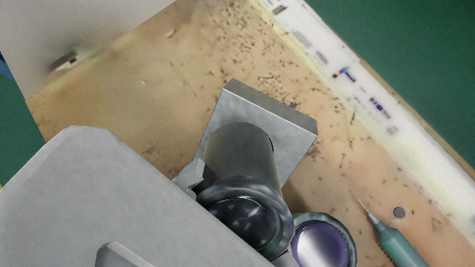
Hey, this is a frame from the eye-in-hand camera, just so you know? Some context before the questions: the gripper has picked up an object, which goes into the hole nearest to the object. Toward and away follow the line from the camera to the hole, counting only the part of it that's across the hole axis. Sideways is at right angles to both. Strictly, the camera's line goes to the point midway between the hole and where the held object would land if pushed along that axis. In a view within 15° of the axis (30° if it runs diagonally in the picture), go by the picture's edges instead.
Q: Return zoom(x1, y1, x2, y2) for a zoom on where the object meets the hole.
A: zoom(130, 47, 350, 267)
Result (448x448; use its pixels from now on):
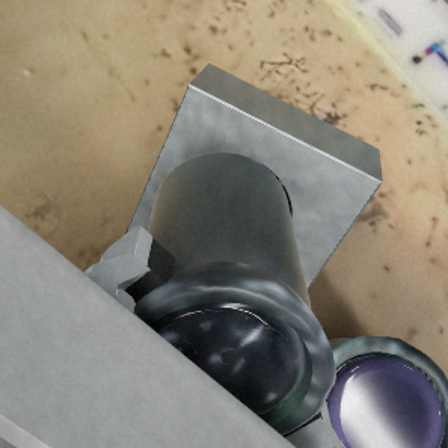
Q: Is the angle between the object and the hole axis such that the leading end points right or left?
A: left
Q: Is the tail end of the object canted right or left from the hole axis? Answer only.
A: right
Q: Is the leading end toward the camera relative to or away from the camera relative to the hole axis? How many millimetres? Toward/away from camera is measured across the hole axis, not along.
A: toward, 9 mm
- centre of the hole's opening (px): [229, 210]
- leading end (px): [220, 209]
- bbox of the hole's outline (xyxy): [169, 153, 292, 263]
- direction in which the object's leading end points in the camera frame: [0.01, -0.45, 0.90]
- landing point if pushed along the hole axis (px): [228, 192]
